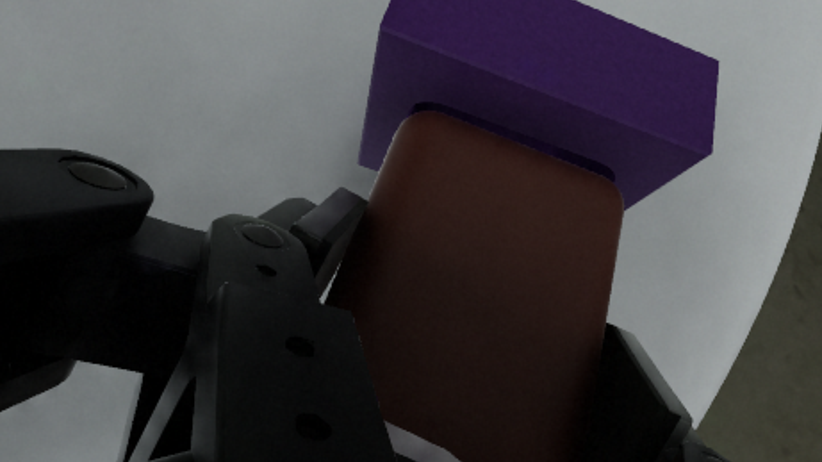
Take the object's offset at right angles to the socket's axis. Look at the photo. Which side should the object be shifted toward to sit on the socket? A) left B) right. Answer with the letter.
A

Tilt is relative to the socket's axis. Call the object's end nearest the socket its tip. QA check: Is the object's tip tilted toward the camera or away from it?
The tip is tilted 2.3° away from the camera.

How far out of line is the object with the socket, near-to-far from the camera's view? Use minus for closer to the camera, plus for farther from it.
-12.1 mm
